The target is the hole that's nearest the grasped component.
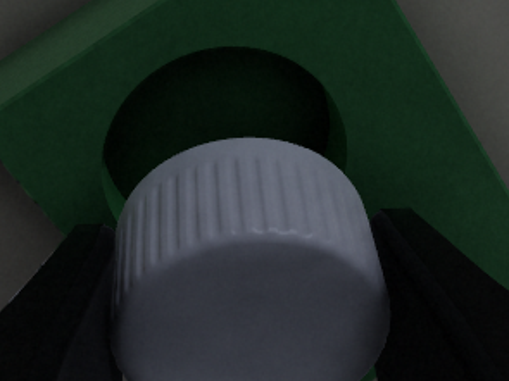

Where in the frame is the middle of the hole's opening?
[227, 163]

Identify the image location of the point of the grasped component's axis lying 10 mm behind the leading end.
[247, 289]

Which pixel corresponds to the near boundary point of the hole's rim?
[194, 51]

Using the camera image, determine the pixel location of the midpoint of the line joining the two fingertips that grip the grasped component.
[244, 273]

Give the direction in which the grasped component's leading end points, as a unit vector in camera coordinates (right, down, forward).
[-0.08, -0.48, 0.87]

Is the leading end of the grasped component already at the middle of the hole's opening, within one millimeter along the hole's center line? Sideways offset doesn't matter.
no

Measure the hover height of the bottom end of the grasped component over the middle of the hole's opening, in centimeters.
1.0

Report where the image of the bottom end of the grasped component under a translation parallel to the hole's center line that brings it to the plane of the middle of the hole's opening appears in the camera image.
[231, 201]

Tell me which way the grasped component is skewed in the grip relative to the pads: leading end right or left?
left

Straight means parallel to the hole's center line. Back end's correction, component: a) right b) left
a

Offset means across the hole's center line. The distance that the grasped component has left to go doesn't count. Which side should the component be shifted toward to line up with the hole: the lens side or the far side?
the lens side

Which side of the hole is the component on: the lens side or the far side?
the far side

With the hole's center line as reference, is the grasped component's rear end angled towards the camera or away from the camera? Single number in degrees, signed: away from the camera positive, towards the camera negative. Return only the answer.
11.3

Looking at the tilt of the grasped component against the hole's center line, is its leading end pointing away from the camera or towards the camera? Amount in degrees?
11.3° towards
